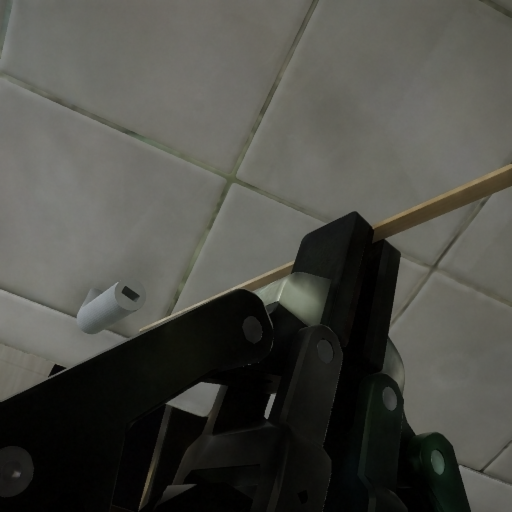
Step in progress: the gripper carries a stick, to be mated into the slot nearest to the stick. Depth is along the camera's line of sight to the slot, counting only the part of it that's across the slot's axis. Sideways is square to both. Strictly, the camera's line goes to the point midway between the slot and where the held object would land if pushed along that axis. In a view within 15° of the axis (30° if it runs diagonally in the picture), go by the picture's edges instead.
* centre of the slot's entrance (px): [130, 294]
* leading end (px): [145, 332]
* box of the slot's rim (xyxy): [120, 285, 140, 302]
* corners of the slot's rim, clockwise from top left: [125, 285], [140, 295], [135, 302], [120, 292]
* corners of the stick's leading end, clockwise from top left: [139, 328], [151, 333], [150, 336], [139, 331]
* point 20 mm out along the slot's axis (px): [149, 281]
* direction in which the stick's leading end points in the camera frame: [-0.62, 0.30, 0.72]
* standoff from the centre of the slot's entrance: 3.3 mm
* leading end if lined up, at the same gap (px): [133, 292]
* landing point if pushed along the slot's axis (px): [141, 334]
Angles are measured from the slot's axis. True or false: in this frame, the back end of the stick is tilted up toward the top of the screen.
False
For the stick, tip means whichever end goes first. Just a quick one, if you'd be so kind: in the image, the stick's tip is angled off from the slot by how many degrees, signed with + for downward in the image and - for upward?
-1.9°
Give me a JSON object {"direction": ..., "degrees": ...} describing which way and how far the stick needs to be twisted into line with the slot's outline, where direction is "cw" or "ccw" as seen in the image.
{"direction": "cw", "degrees": 14.0}
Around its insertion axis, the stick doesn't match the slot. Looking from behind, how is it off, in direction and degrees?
Counter-clockwise by 14.0°
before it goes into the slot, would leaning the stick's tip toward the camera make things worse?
yes
